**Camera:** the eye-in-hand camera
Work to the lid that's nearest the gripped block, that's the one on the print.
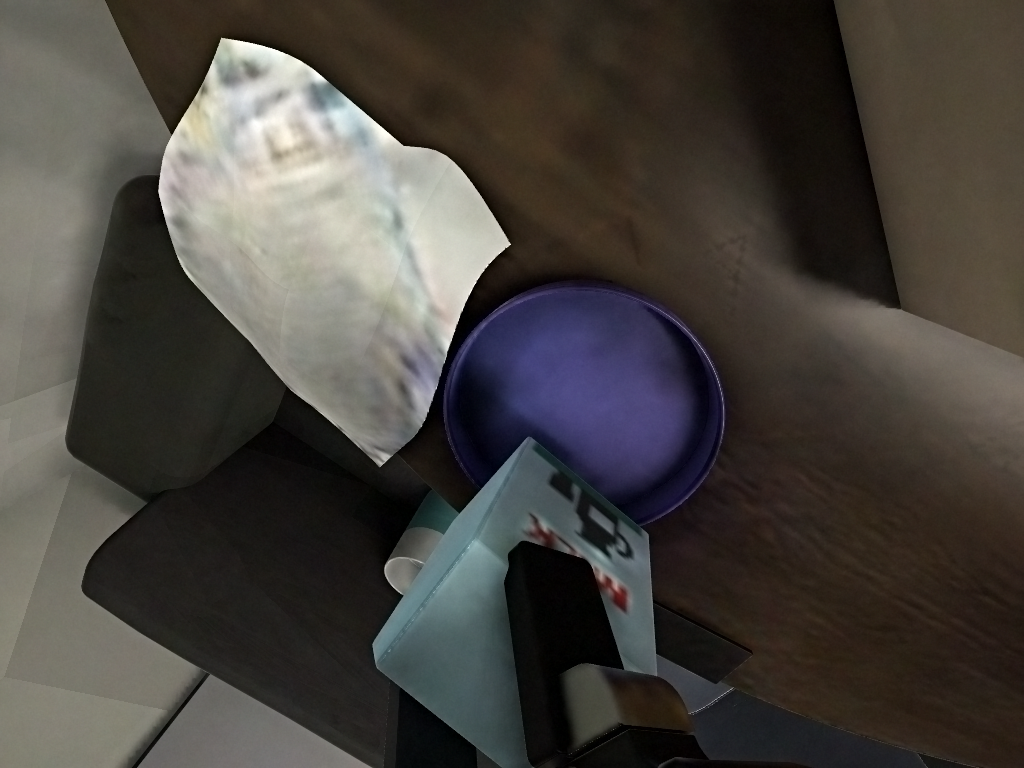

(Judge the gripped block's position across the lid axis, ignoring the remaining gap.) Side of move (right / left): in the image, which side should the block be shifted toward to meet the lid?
Right

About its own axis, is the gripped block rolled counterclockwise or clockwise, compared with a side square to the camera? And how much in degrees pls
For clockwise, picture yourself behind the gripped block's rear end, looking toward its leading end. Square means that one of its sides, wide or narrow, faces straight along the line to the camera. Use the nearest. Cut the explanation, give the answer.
23° clockwise

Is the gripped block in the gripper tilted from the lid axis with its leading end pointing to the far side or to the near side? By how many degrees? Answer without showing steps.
4° to the far side

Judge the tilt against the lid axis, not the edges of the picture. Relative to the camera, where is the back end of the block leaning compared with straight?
Toward the camera

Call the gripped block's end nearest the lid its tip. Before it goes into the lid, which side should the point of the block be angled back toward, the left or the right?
It should be angled back toward the left.

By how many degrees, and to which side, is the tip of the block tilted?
6° to the right

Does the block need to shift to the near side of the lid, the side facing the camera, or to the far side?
near

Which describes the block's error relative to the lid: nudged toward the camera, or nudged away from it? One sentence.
It's nudged away from the camera.
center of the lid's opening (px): (575, 425)
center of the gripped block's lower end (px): (544, 527)
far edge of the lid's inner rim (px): (560, 529)
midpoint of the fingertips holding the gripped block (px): (484, 607)
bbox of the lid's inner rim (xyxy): [446, 291, 719, 531]
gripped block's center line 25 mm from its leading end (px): (527, 578)
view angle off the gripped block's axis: 38°
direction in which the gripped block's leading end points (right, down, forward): [0.27, -0.31, 0.91]
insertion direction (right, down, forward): [0.18, -0.39, 0.90]
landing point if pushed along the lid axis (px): (548, 503)
